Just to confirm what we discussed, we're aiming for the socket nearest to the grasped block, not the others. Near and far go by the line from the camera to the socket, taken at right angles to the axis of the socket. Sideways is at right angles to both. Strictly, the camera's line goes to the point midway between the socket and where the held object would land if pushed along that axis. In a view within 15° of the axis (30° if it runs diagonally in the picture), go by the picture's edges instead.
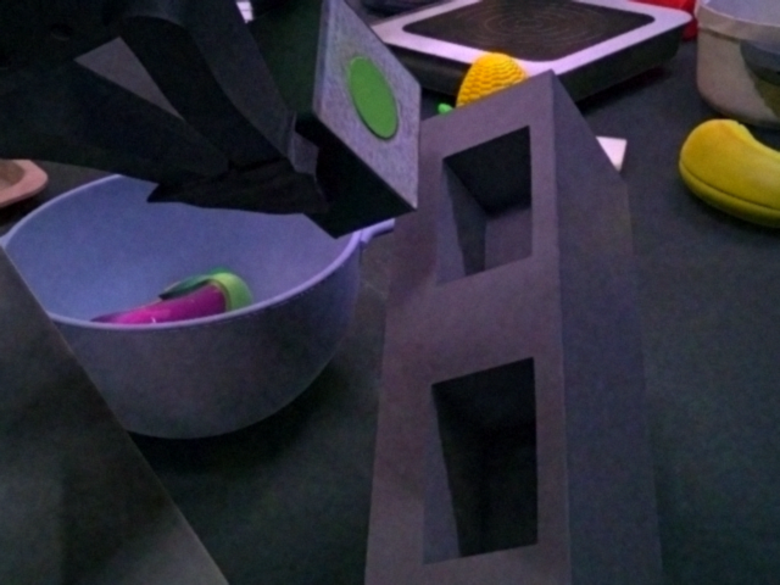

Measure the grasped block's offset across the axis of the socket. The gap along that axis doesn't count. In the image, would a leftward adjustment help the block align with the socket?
No

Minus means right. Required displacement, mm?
-12.0 mm

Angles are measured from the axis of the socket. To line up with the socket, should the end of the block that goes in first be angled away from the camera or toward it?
toward

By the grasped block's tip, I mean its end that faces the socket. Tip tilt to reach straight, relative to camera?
5° toward the camera.

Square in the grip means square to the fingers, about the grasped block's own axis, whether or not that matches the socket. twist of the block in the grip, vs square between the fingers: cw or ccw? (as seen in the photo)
ccw

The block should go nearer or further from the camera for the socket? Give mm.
Nearer, 15.2 mm.

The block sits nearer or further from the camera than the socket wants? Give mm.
Further, 15.2 mm.

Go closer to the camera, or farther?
Closer.

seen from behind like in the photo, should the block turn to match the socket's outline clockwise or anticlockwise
anticlockwise

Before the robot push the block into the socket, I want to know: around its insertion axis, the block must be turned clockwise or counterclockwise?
Counterclockwise

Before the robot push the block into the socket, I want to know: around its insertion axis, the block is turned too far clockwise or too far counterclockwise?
Too far clockwise

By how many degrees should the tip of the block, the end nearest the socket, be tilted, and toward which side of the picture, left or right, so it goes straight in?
4° to the left

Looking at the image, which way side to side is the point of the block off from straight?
Right
